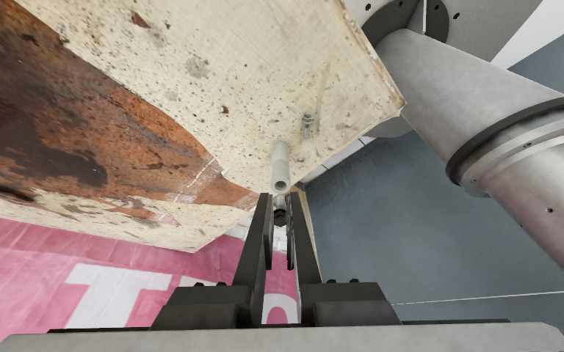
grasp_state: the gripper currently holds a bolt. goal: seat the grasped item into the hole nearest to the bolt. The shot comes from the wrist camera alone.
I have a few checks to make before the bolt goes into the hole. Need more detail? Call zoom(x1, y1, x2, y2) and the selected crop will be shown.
zoom(220, 140, 320, 240)
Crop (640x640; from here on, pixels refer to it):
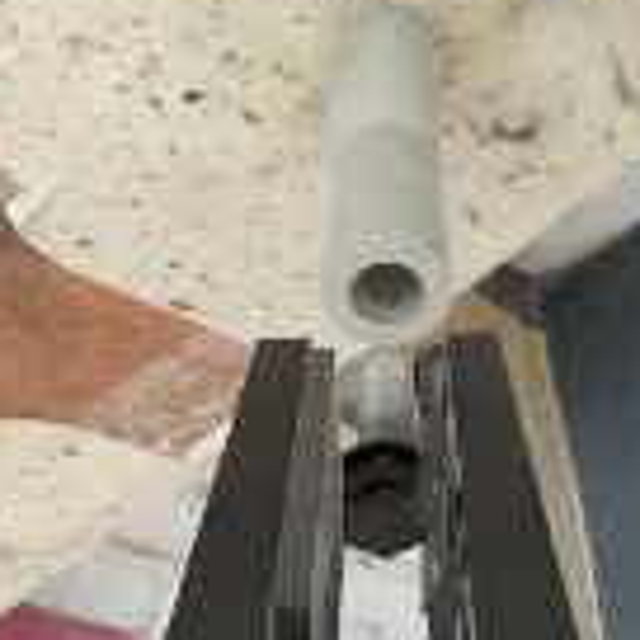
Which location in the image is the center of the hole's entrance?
(387, 294)
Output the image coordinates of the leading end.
(386, 374)
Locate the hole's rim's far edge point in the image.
(387, 325)
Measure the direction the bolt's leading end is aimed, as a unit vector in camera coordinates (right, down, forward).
[0.00, -0.38, 0.93]
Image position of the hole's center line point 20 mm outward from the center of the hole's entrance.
(388, 367)
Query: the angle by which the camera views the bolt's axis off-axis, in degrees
30°
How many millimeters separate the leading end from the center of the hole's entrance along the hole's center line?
25 mm
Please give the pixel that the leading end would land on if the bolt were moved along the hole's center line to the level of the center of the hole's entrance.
(385, 280)
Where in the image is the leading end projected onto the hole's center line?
(388, 388)
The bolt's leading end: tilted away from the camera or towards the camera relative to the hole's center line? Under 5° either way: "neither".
away
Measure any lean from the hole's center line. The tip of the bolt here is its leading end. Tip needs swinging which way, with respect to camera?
Toward the camera.
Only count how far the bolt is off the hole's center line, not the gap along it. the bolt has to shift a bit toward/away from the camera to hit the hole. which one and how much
away, 3 mm
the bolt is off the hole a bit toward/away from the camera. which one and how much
toward, 3 mm
